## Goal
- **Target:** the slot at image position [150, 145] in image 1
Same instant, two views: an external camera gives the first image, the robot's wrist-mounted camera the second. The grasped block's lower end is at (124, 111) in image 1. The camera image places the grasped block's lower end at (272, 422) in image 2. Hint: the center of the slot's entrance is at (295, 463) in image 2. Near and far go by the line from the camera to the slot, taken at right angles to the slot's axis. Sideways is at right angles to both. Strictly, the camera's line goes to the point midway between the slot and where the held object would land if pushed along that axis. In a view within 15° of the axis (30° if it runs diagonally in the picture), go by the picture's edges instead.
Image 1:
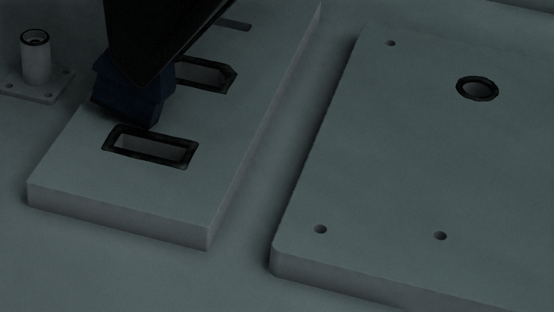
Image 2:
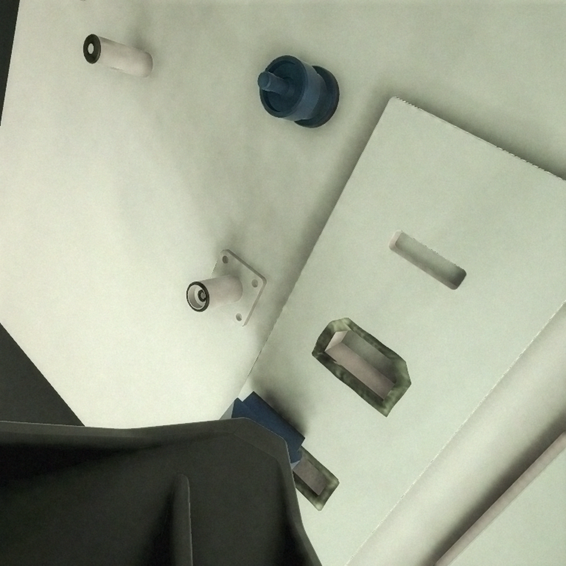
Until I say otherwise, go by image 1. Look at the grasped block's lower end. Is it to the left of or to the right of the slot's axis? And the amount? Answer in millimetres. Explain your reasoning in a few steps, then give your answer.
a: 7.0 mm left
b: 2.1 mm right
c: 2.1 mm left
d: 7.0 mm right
Leading end at (124, 111), slot at (150, 145)
Gap along the axis ≈ 3.2 mm
Pushed straight in, it lands at (124, 120)
Its miss has a component of 26.0 px left
Scale that way ≈ 3.72 px/mm
Offset = 26.0 / 3.72 = 7.0 mm
Answer: a
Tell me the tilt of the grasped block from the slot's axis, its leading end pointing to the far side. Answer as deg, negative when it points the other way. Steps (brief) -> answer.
Leading end at (124, 111)
10 mm back along its center line: (133, 80)
If it were straight, that would be at (123, 81)
The difference has a component of 1.6 px to the far side
At about 2.17 px/mm, that's 1.6 / 2.17 = 0.7 mm
Its back end leans asin(0.7 / 10) = 4° that way, so its leading end points to the near side
Answer: -4
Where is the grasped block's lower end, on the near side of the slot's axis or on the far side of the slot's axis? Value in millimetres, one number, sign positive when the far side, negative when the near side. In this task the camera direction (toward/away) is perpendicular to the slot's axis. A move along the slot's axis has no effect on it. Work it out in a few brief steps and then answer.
Image 1: leading end at (124, 111), slot at (150, 145)
Image 2: leading end at (272, 422), slot at (295, 463)
Let g be the gap along the axis, d the offset away from image 1's camera, and s the offset to the right in image 1
s ≈ -7.0 mm
In image 1 it looks 9.3 mm out along the axis: 0.78 g + 0.62 d + 0.01 s = 9.3
In image 2 it looks -1.7 mm out along the axis: 0.69 g - 0.61 d - 0.39 s = -1.7
Solving: g = 3.3 mm, d = 11.0 mm
Answer: 11.0
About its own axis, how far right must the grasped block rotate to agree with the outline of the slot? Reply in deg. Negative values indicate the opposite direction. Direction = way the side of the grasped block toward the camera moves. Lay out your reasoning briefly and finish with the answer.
Across its leading end, its midline runs from (95, 96) to (153, 126)
Matched to the slot, that would run from (93, 98) to (154, 124)
So it's rolled about 7° left
Answer: 7
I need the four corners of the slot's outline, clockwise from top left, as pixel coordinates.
(121, 129), (189, 145), (179, 162), (110, 145)
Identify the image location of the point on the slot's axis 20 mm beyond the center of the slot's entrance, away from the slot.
(150, 84)
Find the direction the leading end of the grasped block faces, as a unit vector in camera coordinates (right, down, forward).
[-0.32, 0.80, 0.51]
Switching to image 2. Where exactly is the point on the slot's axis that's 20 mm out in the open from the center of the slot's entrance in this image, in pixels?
(250, 503)
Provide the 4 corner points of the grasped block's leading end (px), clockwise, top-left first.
(253, 390), (305, 438), (291, 454), (240, 407)
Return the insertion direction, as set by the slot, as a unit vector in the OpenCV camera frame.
[0.55, -0.15, 0.82]
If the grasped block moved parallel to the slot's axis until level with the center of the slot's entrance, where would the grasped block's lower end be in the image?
(279, 417)
